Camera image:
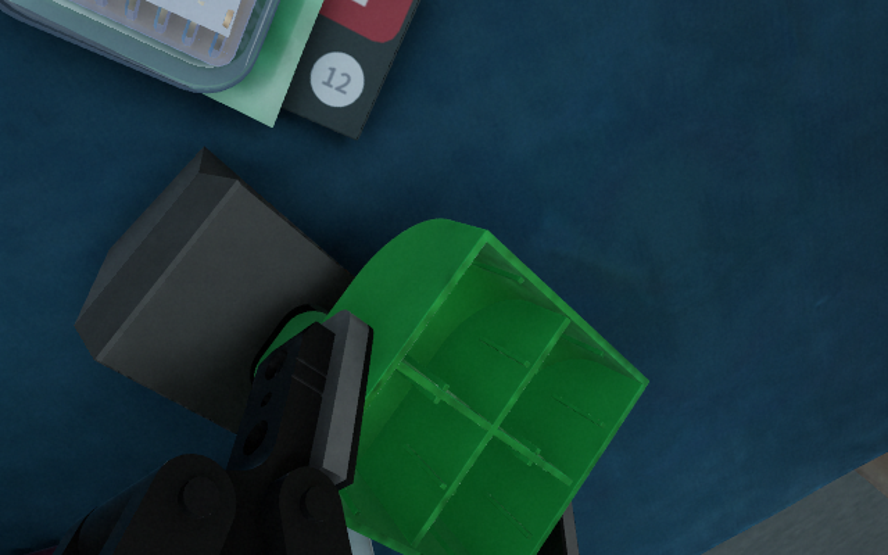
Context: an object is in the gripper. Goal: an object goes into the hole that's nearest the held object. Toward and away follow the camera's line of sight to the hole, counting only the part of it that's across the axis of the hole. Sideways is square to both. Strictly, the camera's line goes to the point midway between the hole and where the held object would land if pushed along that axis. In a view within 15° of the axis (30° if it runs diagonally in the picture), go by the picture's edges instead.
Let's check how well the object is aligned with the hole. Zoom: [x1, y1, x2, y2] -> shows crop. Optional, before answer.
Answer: [120, 105, 570, 555]
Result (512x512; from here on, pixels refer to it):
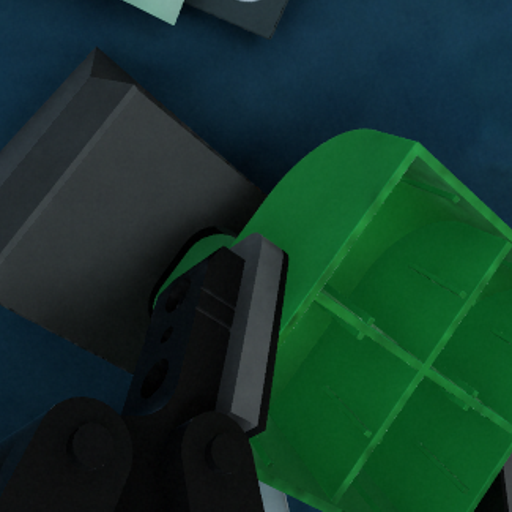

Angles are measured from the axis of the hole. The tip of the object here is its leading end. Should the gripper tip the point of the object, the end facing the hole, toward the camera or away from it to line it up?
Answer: Toward the camera

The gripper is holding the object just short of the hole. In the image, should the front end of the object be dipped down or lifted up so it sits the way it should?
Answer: down

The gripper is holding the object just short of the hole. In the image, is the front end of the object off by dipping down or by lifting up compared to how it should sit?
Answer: up

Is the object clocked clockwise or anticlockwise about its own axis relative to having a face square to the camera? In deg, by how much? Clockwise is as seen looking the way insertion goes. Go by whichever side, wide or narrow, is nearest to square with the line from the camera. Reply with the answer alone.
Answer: 13 deg anticlockwise
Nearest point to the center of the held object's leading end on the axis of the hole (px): [267, 327]
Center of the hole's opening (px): [257, 320]
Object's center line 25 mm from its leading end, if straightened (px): [321, 362]
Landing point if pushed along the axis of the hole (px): [257, 320]
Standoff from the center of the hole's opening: 5 mm

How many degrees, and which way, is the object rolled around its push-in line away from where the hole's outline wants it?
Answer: 2° counterclockwise.
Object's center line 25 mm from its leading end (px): [305, 367]
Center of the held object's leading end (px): [267, 327]
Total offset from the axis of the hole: 0 mm
